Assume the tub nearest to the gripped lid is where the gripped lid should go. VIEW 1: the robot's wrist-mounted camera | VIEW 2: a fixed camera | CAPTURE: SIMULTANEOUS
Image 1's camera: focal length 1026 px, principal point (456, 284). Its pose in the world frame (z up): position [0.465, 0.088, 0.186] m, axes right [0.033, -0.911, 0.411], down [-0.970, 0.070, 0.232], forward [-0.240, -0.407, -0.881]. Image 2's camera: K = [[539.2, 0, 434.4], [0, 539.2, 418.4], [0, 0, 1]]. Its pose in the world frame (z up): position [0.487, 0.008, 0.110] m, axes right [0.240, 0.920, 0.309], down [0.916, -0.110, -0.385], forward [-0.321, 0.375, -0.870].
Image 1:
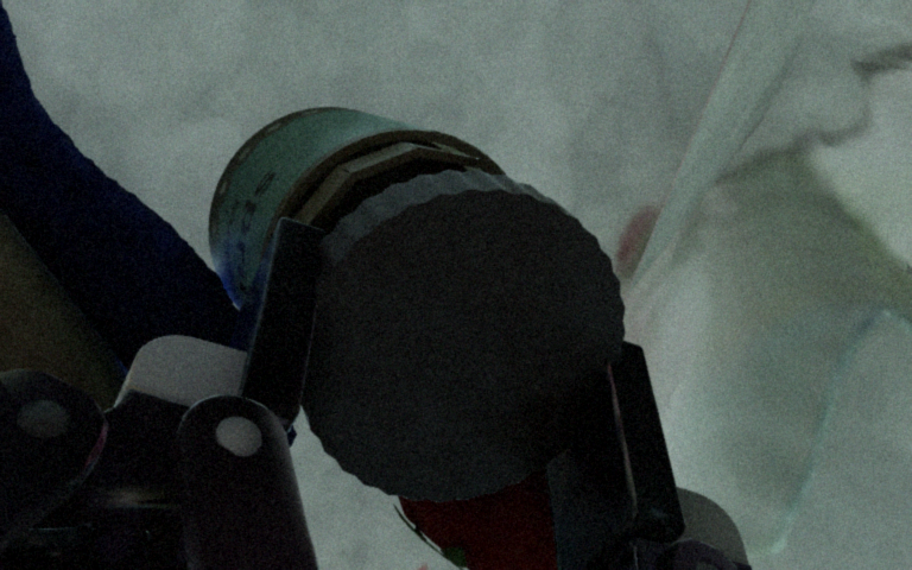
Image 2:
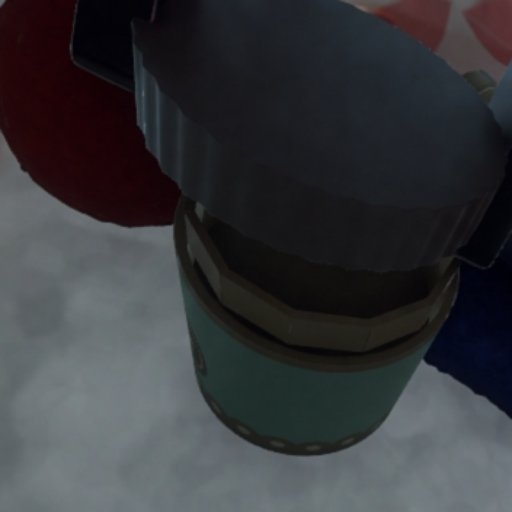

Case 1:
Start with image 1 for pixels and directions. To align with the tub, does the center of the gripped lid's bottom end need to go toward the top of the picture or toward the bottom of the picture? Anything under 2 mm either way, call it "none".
Up
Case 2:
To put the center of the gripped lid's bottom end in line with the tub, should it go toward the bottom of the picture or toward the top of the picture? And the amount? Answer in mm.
Up, 5 mm
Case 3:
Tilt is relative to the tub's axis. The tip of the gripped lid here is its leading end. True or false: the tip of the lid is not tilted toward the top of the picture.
False
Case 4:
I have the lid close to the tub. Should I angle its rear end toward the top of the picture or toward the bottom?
Top
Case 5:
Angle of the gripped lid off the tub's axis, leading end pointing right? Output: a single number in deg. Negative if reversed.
7
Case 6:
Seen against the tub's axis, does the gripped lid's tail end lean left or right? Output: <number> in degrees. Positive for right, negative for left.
-7
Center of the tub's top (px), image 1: (424, 285)
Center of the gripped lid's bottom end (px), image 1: (448, 326)
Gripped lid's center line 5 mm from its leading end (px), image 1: (458, 340)
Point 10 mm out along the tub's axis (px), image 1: (451, 301)
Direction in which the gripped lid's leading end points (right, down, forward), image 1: [-0.30, -0.37, 0.88]
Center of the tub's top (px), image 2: (335, 209)
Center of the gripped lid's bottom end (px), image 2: (327, 149)
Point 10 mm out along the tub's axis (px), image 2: (345, 156)
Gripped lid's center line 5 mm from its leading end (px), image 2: (335, 116)
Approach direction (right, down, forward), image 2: [-0.31, 0.39, 0.87]
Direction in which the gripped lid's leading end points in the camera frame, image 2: [-0.37, 0.52, 0.77]
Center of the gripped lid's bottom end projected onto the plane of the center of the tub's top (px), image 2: (321, 184)
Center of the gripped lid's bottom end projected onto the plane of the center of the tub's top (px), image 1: (430, 315)
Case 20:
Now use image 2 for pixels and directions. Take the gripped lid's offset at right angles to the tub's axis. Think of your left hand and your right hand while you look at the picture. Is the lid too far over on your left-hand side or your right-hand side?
It's too far over on the left-hand side.
